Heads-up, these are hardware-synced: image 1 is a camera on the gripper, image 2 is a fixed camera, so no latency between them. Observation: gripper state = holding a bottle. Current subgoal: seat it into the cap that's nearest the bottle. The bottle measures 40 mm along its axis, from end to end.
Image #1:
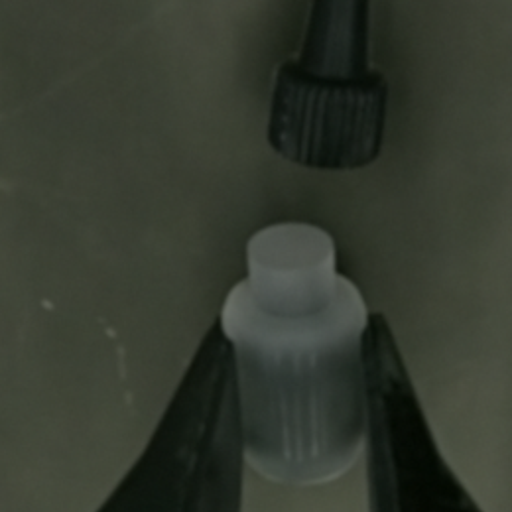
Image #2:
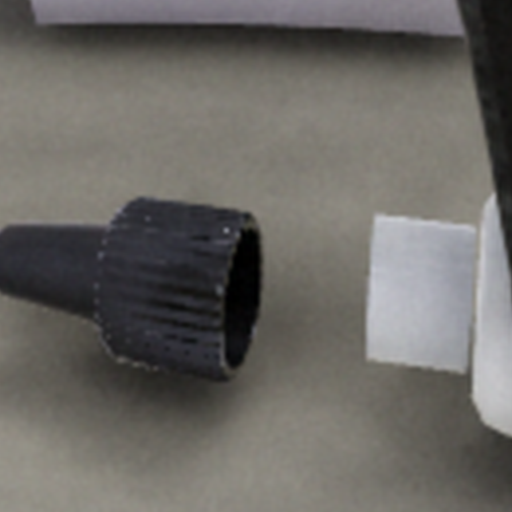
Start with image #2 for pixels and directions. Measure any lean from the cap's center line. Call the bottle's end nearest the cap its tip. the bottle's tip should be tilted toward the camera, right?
no

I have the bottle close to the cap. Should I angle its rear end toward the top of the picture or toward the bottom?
Bottom

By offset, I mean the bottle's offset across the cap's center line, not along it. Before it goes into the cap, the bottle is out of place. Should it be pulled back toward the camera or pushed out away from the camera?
Pushed out

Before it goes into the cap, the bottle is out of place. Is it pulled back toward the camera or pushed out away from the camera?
Pulled back

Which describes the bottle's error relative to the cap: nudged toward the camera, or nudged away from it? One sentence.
It's nudged toward the camera.

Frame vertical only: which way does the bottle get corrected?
Toward the bottom
